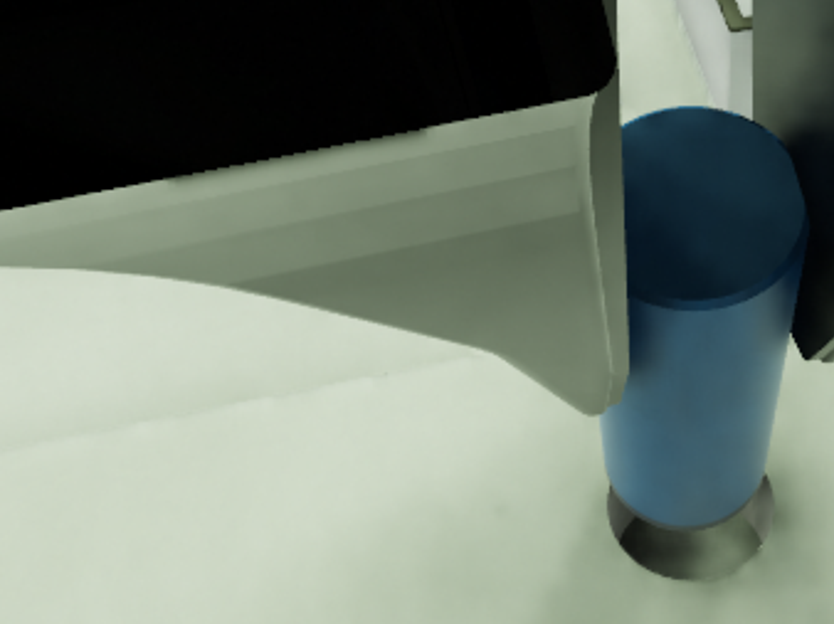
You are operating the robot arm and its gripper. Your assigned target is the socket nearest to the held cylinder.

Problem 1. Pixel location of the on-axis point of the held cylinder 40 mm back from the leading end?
(693, 267)

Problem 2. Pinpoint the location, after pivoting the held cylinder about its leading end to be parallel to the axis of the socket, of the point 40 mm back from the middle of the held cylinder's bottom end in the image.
(685, 178)

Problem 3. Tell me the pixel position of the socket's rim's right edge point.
(773, 502)

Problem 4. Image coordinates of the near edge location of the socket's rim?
(690, 579)

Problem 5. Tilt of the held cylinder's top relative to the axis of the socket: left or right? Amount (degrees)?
Right, 1 deg

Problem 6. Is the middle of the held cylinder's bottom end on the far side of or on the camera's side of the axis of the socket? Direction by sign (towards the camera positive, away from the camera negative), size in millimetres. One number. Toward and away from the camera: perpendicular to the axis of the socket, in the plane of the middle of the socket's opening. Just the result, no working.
-2

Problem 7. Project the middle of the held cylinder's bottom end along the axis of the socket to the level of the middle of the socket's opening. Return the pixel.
(684, 484)

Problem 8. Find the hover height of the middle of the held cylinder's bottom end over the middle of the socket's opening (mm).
6 mm

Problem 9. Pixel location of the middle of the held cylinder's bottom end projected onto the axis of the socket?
(690, 470)

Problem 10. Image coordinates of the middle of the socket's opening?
(690, 502)

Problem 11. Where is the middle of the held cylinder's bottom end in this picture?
(685, 453)

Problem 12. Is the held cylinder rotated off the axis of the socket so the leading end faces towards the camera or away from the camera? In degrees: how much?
Away, 12 deg
